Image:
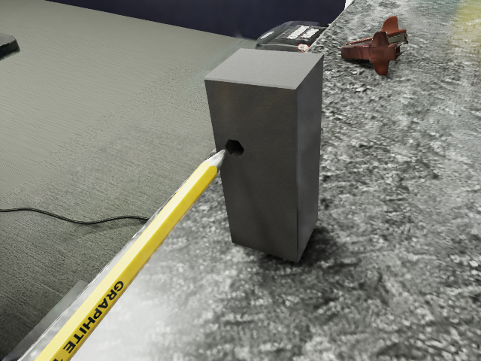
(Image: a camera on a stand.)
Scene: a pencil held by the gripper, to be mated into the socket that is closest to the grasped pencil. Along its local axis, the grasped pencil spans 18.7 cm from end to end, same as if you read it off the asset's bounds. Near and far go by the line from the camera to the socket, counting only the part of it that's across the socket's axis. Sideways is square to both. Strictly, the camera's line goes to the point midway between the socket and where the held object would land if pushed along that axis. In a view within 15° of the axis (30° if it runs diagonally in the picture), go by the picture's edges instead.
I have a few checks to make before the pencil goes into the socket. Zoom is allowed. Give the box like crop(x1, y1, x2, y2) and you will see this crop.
crop(170, 100, 270, 200)
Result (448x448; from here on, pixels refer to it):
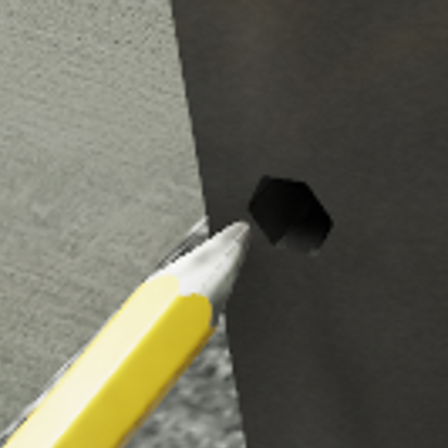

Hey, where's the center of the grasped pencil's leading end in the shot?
(246, 227)

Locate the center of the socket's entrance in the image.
(289, 215)

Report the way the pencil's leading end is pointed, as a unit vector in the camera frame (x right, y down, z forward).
[0.50, -0.68, 0.53]

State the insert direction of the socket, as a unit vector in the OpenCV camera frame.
[0.44, -0.59, 0.67]

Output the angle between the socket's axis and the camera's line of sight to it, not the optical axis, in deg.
44

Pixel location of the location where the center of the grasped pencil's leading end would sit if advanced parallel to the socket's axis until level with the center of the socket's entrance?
(268, 201)

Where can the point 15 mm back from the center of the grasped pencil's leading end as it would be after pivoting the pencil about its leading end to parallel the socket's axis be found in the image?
(158, 327)

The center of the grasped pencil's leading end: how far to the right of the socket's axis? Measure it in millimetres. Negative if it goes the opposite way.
-2.2

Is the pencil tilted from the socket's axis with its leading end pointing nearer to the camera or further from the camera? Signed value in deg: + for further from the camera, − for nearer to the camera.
-10

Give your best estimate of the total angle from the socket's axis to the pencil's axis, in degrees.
10
